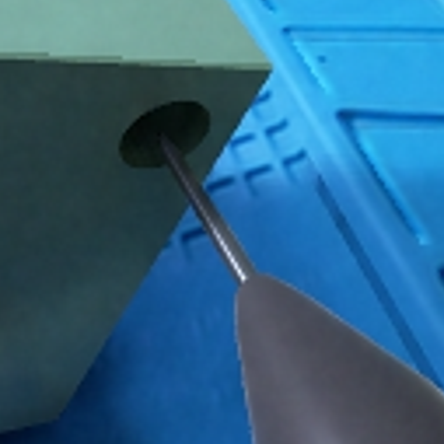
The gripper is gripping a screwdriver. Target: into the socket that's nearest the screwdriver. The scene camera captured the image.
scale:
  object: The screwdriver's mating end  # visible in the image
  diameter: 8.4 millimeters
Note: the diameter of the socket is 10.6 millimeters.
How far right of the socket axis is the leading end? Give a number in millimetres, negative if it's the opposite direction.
-0.6
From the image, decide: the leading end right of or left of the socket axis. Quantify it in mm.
0.6 mm left
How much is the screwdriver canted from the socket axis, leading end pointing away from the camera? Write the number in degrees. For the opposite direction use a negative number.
19
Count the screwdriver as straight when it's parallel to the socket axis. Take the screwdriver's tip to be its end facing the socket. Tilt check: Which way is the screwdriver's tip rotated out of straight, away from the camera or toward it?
The tip is rotated 19° away from the camera.
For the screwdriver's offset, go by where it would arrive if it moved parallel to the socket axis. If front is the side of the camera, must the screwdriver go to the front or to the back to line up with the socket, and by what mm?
To the back, 1.6 mm.
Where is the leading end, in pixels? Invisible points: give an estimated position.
(159, 135)
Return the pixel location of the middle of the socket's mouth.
(165, 135)
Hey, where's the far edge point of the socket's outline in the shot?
(178, 160)
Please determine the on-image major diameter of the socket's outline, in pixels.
99
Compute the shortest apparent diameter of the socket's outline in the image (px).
57
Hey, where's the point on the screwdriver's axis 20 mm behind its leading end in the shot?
(237, 261)
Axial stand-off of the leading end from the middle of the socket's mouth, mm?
0.7 mm
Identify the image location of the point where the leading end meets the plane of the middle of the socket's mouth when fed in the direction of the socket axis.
(156, 130)
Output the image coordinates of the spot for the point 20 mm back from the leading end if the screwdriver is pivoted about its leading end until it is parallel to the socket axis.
(246, 307)
